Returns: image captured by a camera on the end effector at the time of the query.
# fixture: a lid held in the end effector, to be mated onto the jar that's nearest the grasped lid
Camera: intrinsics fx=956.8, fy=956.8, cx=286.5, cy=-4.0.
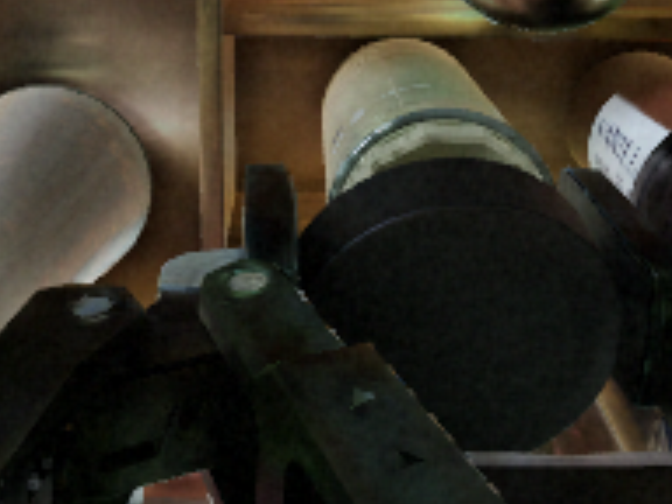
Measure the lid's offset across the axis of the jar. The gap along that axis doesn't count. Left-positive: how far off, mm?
4.9 mm
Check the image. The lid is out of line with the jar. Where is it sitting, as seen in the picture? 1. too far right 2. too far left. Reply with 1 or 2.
2
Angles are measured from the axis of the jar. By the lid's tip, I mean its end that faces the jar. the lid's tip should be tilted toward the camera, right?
no
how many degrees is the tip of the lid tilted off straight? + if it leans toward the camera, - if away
+15°
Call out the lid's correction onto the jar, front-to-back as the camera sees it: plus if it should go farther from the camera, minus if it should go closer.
+8.6 mm
